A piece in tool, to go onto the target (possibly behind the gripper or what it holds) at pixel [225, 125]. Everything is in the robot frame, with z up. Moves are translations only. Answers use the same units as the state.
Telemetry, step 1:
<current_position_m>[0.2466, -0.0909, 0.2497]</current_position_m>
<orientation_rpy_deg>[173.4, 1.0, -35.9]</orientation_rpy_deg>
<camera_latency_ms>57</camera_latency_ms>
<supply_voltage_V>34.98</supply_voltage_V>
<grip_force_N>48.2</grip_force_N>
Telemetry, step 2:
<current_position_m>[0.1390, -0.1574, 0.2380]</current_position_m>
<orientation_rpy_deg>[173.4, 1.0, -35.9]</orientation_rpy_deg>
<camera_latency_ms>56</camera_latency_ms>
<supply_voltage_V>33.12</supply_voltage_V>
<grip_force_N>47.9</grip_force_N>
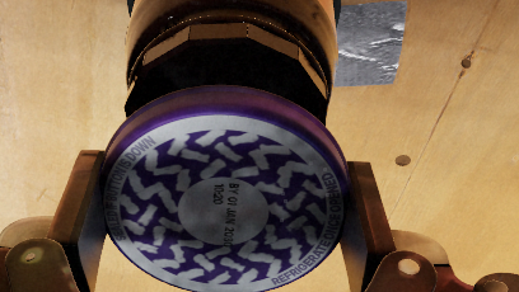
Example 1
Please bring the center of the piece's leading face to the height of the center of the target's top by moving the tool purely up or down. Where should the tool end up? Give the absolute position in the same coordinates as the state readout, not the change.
[0.1390, -0.1574, 0.2125]
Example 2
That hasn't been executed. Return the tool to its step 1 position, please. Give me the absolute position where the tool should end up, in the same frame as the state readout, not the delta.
[0.2466, -0.0909, 0.2497]
